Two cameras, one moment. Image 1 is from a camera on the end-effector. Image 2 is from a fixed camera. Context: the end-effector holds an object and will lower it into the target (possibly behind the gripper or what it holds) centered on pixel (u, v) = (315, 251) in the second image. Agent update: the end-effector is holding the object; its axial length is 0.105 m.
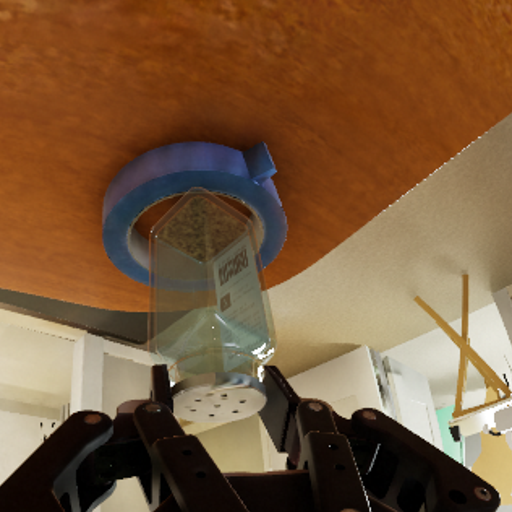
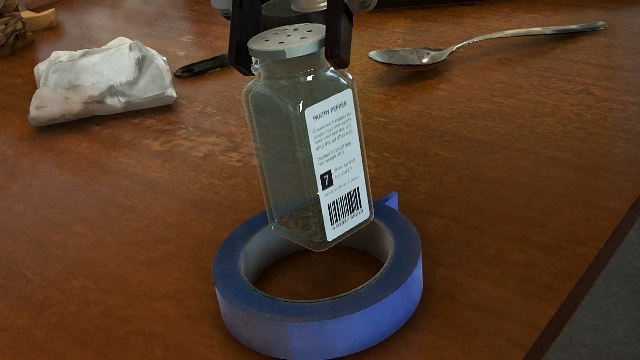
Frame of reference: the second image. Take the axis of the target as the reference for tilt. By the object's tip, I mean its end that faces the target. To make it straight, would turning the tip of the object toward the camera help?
No
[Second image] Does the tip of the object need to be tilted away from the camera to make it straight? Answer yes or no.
yes
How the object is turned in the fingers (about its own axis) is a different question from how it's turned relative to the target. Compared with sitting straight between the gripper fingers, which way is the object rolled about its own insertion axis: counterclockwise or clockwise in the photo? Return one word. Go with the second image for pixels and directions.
clockwise
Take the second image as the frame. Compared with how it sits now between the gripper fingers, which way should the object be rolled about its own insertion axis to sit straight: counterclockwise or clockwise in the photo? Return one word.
counterclockwise
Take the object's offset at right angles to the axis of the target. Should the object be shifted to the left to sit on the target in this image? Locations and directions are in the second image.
Yes
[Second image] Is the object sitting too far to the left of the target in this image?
No
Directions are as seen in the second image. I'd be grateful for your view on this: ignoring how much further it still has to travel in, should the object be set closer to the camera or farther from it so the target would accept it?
closer
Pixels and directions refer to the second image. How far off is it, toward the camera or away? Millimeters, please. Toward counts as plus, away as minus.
-16 mm
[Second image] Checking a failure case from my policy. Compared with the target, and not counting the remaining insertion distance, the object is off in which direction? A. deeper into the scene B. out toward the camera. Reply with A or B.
A
